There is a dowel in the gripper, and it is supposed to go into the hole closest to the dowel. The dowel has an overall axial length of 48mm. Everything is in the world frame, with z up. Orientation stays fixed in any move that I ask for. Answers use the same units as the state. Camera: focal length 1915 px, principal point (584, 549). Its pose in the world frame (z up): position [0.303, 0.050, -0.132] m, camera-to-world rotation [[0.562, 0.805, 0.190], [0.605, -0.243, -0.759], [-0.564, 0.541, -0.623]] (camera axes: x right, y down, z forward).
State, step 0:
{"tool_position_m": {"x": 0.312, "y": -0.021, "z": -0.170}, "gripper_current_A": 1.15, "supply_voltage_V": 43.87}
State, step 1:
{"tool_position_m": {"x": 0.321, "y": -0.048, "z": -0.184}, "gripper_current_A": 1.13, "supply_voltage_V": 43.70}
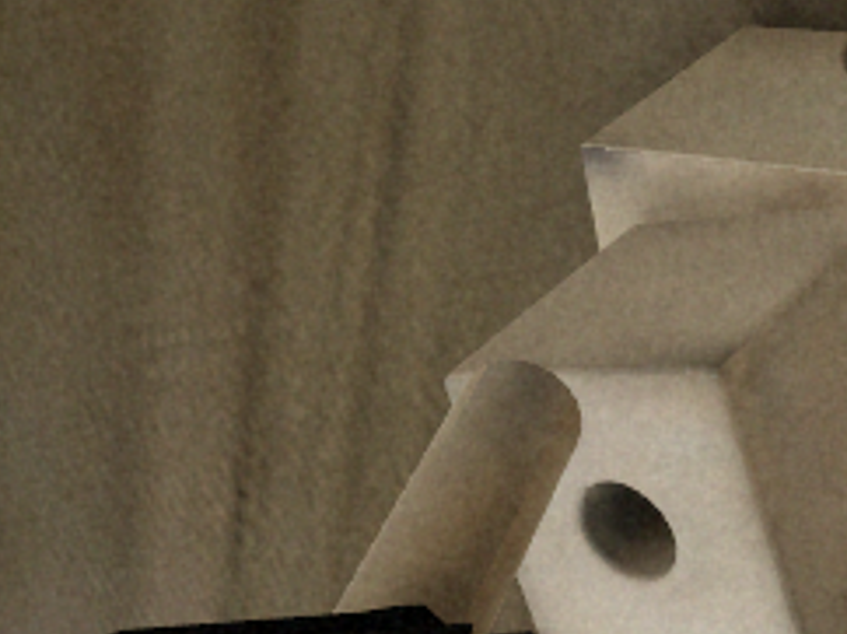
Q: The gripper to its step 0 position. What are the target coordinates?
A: {"x": 0.312, "y": -0.021, "z": -0.170}
